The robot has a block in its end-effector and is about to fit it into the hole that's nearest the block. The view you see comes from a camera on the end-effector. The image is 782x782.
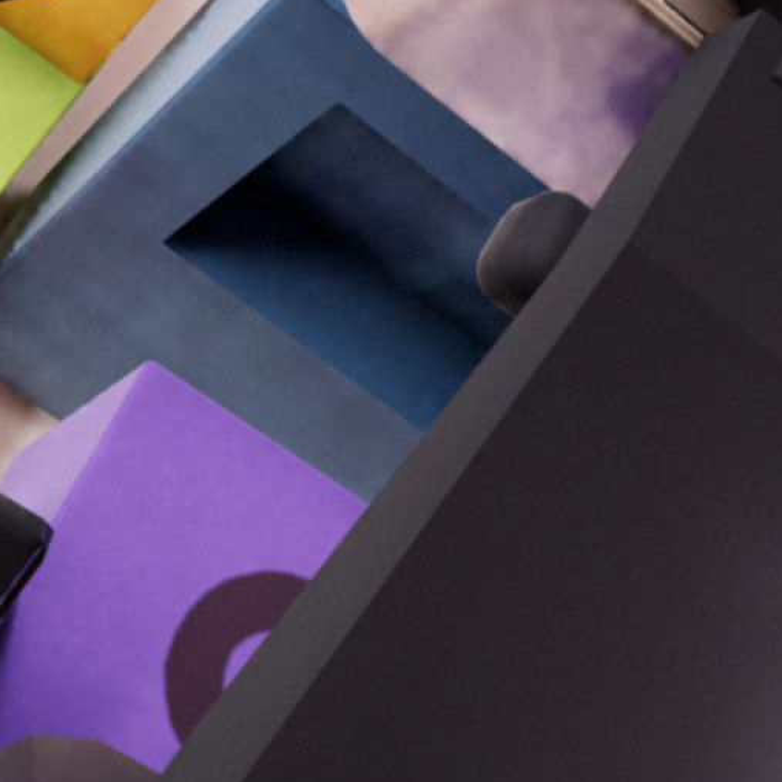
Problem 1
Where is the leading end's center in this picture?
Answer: (260, 527)

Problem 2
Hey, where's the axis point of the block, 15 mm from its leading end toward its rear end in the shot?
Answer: (199, 641)

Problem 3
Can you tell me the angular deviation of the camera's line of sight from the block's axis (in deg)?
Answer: 72

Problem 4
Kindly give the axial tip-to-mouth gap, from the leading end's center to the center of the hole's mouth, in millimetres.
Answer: 30.7

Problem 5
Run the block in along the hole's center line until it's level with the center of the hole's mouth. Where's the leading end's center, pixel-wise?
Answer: (374, 317)

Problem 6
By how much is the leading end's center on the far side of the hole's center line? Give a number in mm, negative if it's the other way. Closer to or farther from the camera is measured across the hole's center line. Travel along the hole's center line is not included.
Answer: 6.7

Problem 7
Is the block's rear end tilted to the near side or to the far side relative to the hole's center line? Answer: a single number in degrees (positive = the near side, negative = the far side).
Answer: -1

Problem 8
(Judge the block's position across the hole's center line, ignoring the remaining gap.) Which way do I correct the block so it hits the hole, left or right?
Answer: right

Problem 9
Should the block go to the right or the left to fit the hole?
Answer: It should go to the right.

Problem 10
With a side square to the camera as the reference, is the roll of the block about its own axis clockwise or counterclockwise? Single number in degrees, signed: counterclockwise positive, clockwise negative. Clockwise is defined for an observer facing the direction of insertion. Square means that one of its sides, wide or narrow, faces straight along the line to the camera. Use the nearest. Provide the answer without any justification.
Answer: -16
